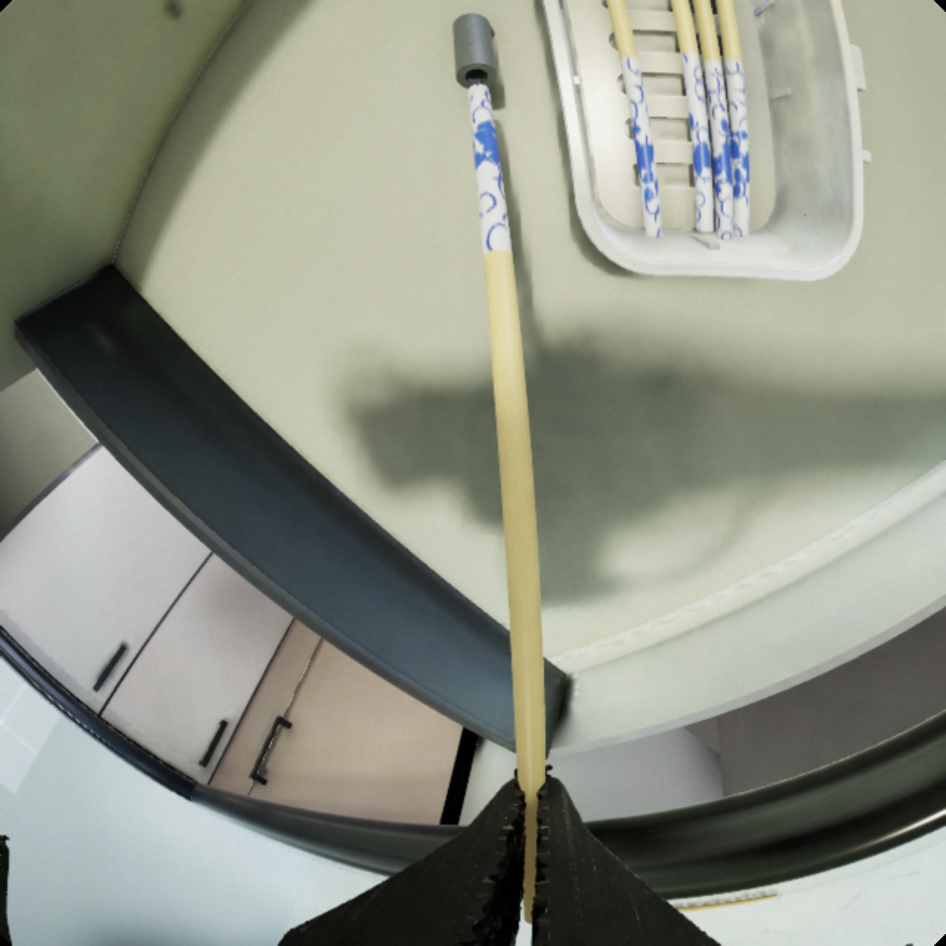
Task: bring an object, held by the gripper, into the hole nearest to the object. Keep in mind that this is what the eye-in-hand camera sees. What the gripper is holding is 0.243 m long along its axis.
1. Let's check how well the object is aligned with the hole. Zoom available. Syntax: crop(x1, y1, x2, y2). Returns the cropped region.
crop(390, 50, 540, 200)
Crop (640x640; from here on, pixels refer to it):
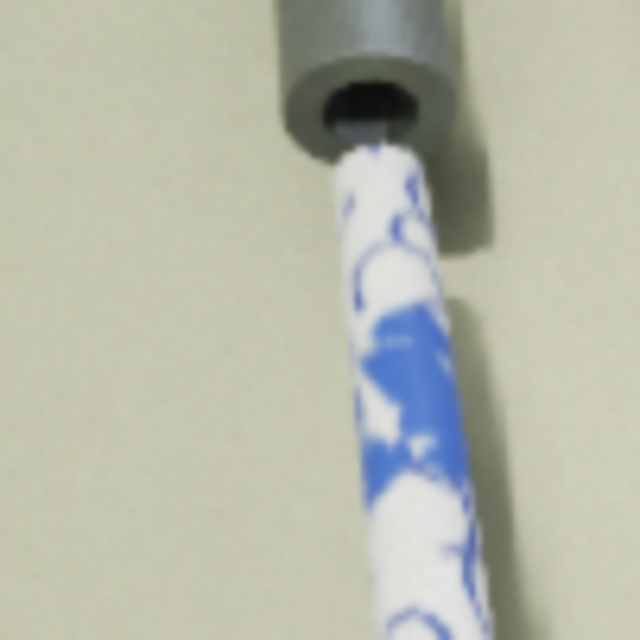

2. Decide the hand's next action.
Tilt the object's back end 9.3° away from the camera, pivoting on its leading end. Then guide it straight in.
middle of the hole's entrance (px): [370, 113]
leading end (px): [378, 174]
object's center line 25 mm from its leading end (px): [400, 353]
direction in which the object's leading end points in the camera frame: [-0.06, -0.99, 0.15]
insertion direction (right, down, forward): [-0.05, -1.00, -0.01]
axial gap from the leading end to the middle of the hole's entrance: 8.6 mm
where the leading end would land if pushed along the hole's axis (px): [371, 110]
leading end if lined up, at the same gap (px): [376, 177]
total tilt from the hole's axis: 9.3°
